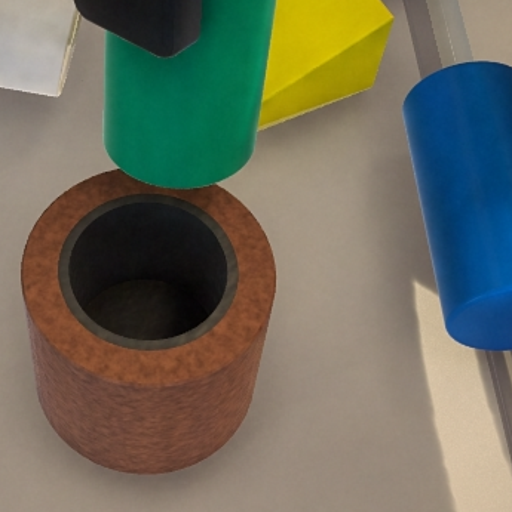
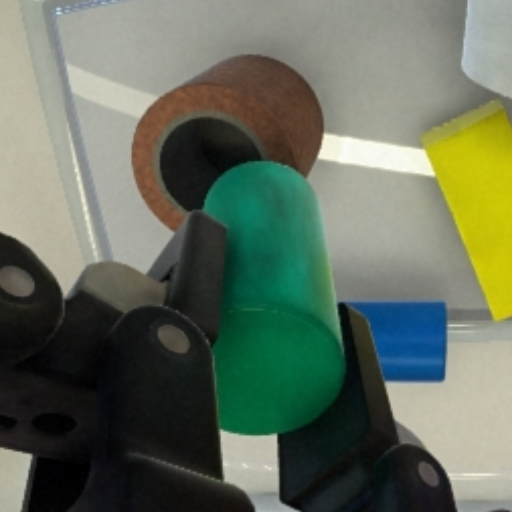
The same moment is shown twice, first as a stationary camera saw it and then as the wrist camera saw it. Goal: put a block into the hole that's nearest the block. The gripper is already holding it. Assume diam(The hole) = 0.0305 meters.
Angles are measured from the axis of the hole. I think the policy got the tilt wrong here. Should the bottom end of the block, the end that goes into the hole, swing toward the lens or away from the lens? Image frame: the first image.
away

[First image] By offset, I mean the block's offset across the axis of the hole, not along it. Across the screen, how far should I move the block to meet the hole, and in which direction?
5 mm to the left

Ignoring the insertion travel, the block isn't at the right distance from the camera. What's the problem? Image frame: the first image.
It's too far from the camera.

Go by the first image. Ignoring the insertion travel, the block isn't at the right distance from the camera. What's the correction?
Bring it closer to the camera.

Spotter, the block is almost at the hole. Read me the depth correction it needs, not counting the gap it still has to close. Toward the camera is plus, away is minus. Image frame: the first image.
+19 mm
